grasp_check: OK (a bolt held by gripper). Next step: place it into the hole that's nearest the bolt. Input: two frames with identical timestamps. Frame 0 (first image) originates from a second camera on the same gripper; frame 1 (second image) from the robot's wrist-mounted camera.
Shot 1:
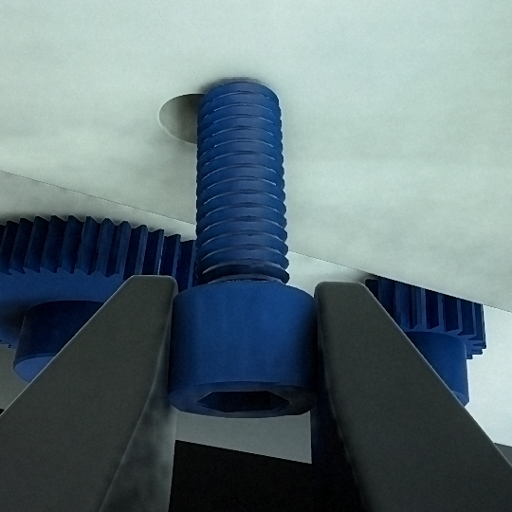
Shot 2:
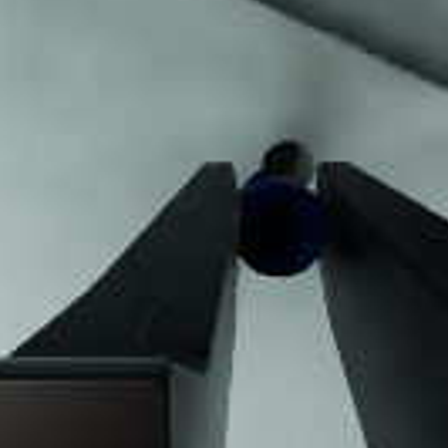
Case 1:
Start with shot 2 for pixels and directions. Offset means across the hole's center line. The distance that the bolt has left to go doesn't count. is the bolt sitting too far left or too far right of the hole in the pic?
too far left
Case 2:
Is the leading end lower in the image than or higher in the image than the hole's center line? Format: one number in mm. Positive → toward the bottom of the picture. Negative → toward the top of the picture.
4
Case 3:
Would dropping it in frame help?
No
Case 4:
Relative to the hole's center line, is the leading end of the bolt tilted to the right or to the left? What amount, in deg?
6° right
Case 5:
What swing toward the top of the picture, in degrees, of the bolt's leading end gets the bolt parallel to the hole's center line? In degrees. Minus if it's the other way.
1
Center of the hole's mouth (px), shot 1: [202, 121]
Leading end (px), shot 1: [238, 106]
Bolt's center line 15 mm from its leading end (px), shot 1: [241, 248]
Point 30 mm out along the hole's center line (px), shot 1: [165, 415]
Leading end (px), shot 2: [266, 193]
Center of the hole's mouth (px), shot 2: [288, 167]
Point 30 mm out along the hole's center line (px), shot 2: [331, 205]
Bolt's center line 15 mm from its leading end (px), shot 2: [272, 211]
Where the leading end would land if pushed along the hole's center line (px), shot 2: [265, 192]
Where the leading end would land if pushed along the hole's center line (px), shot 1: [239, 98]
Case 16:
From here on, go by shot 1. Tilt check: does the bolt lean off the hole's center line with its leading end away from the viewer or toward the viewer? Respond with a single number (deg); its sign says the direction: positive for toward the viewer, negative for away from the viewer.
1
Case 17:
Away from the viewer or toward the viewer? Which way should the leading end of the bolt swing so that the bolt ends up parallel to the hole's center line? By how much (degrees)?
1° away
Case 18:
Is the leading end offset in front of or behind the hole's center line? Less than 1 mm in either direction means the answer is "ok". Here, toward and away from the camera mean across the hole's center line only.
In front
